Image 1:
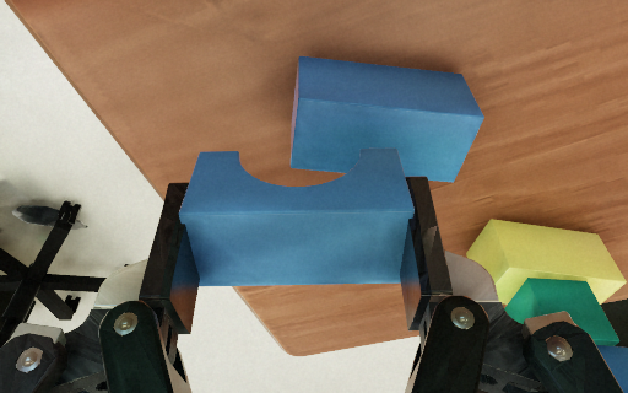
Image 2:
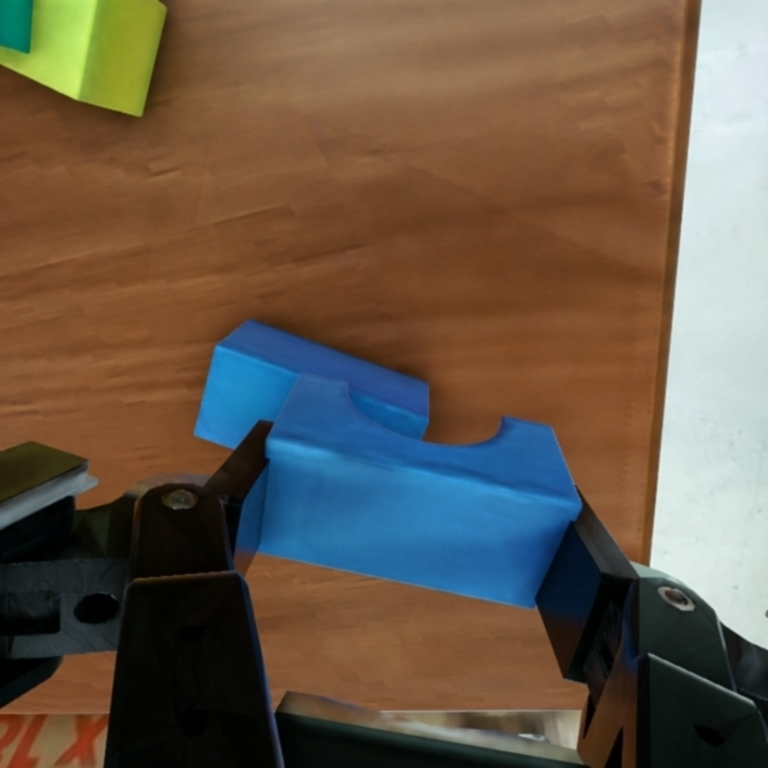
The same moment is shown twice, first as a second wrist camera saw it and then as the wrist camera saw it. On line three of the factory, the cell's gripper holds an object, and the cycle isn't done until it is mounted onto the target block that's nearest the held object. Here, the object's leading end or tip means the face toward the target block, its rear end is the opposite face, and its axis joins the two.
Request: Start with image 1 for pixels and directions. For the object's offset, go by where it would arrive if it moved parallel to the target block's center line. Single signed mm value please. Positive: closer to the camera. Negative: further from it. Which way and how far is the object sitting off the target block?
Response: -4

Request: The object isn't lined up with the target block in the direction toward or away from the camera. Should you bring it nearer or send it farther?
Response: Nearer

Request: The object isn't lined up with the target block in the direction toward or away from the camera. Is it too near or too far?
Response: Too far

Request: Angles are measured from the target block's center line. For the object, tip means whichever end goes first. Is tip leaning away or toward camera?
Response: away

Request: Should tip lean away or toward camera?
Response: toward

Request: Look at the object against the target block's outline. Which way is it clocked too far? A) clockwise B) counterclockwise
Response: B

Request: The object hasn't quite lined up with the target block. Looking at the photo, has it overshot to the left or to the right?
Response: It has overshot to the left.
